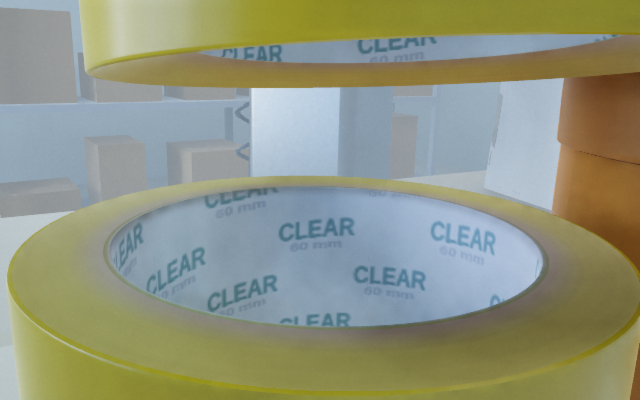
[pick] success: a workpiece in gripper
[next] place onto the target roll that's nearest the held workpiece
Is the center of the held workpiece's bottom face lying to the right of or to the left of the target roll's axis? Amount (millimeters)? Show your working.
Lower end at x=398, y=74, target roll at x=325, y=232
Gap along the axis ≈ 32.2 mm
Pushed straight on, it lands at x=390, y=225
Its miss has a component of 64.0 px to the right
Scale that way ≈ 4.7 px/mm
Offset = 64.0 / 4.7 = 13.6 mm
=> right, 13.6 mm

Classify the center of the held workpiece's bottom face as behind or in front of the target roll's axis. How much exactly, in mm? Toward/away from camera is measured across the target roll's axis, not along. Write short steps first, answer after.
Lower end at x=398, y=74, target roll at x=325, y=232
Gap along the axis ≈ 32.2 mm
Pushed straight on, it lands at x=390, y=225
Its miss has a component of 10.1 px away from the viewer
Scale that way ≈ 1.37 px/mm
Offset = 10.1 / 1.37 = 7.4 mm
=> behind, 7.4 mm

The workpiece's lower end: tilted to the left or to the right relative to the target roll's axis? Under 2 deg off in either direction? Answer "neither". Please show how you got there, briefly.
Lower end at x=398, y=74
10 mm back along its center line: x=398, y=23
If it were straight, that would be at x=401, y=23
The difference has a component of 2.7 px to the left
At about 5.0 px/mm, that's 2.7 / 5.0 = 0.5 mm
Its back end leans asin(0.5 / 10) = 3° that way, so its lower end points to the right
=> right

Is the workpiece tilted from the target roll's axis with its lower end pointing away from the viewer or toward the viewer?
toward

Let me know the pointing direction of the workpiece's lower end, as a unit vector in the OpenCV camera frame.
[0.02, 0.99, 0.15]
